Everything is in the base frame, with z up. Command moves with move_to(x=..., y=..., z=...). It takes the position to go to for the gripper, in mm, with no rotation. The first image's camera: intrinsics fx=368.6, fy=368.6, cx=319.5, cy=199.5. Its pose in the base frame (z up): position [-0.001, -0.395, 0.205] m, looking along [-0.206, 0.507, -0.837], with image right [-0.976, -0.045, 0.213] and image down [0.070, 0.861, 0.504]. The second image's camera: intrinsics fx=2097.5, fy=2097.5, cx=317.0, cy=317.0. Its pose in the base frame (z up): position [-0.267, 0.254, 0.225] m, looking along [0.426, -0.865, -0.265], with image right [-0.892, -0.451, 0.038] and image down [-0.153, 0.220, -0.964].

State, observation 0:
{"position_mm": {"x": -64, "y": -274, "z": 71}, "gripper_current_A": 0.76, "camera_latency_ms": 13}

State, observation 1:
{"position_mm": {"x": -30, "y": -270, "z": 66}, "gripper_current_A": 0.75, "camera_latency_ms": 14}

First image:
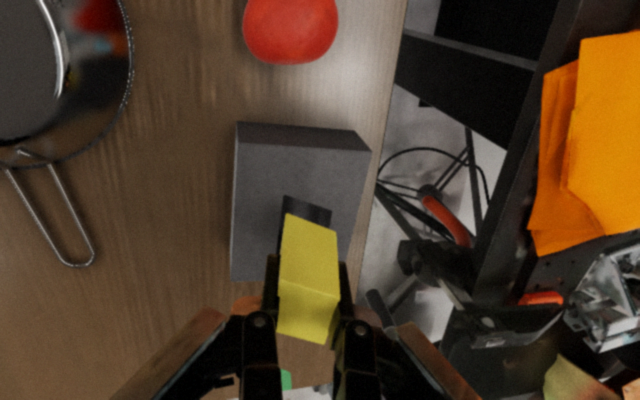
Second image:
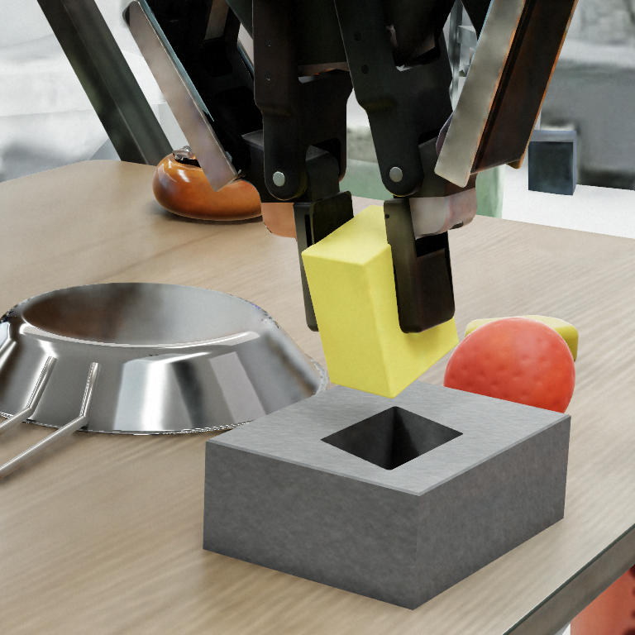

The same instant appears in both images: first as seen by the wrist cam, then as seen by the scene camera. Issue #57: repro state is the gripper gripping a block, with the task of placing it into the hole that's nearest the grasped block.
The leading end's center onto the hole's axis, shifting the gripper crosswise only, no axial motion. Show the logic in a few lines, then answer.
Now at {"x": -30, "y": -270, "z": 66}
Move by {"x": -2, "y": 5, "z": 0}
x: -30 - 2 = -32
y: -270 + 5 = -265
z: 66 + 0 = 66
So: move_to(x=-32, y=-265, z=66)
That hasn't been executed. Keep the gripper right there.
move_to(x=-30, y=-270, z=66)
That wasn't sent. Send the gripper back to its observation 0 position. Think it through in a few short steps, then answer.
Now at {"x": -30, "y": -270, "z": 66}
Move by {"x": -34, "y": -4, "z": 5}
x: -30 - 34 = -64
y: -270 - 4 = -274
z: 66 + 5 = 71
So: move_to(x=-64, y=-274, z=71)
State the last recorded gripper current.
0.75 A
